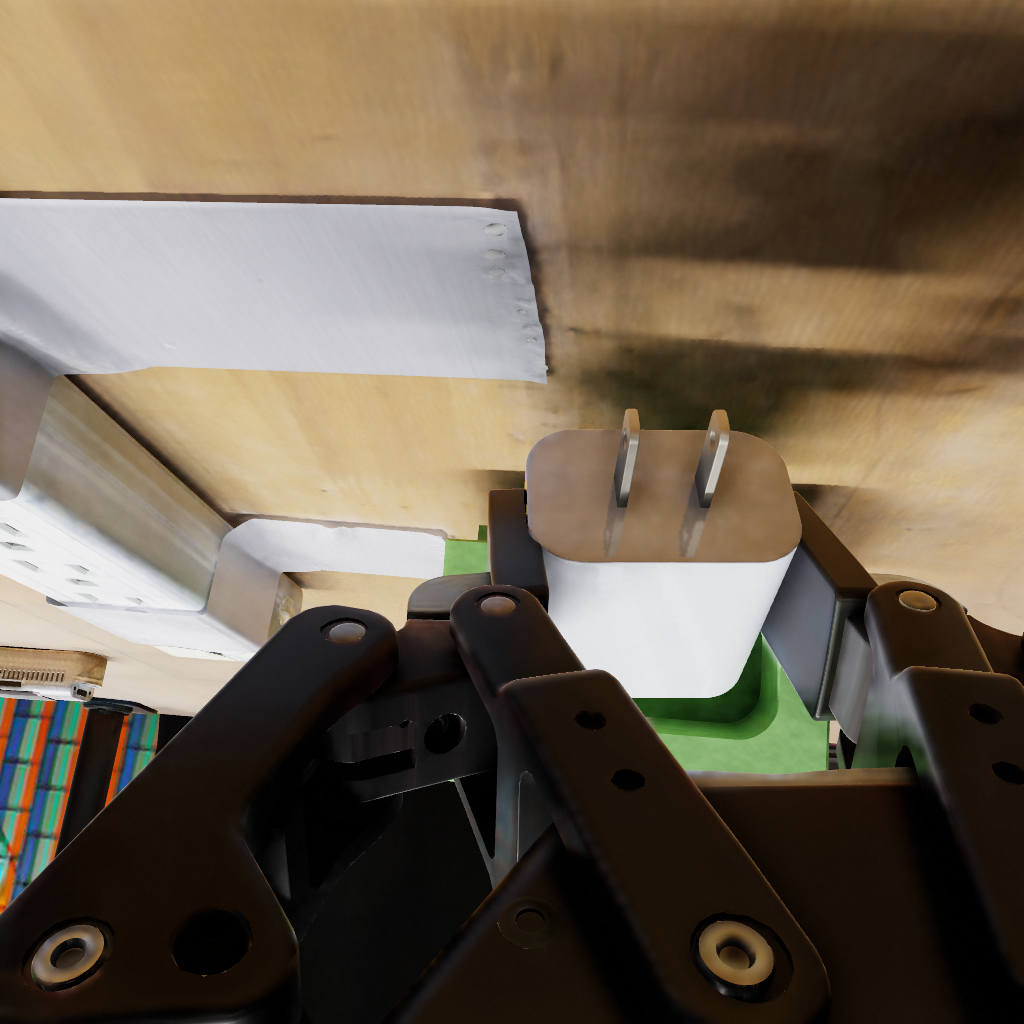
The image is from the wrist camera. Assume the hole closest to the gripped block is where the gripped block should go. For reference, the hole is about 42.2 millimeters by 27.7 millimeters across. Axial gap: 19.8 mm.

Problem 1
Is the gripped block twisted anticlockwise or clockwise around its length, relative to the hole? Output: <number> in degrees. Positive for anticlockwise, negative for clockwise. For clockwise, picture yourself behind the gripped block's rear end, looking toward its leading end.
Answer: 6

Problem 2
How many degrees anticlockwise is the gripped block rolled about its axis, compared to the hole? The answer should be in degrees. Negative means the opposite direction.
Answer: 6

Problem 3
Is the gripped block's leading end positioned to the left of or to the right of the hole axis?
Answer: Left

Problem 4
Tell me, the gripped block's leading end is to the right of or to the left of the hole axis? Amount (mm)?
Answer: 9.7 mm left

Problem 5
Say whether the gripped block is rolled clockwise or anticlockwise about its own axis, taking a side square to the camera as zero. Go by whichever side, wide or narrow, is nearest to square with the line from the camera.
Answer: Anticlockwise

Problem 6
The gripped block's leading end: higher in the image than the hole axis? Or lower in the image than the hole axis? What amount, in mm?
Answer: 7.2 mm higher

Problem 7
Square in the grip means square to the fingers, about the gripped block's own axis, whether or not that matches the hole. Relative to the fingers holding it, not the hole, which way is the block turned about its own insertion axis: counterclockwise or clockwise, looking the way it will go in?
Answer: Clockwise

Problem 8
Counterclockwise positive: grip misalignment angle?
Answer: -2°

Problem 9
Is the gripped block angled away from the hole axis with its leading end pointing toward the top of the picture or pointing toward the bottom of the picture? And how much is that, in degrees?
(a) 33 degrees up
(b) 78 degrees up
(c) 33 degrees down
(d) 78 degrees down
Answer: c

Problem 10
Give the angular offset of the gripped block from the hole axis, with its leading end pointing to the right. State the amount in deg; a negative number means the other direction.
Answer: -8
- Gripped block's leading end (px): [627, 633]
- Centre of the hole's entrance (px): [675, 666]
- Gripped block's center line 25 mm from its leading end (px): [646, 555]
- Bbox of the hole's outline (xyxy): [573, 595, 780, 739]
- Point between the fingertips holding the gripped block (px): [635, 537]
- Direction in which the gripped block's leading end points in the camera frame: [-0.03, 0.63, 0.78]
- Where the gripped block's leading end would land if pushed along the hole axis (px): [628, 631]
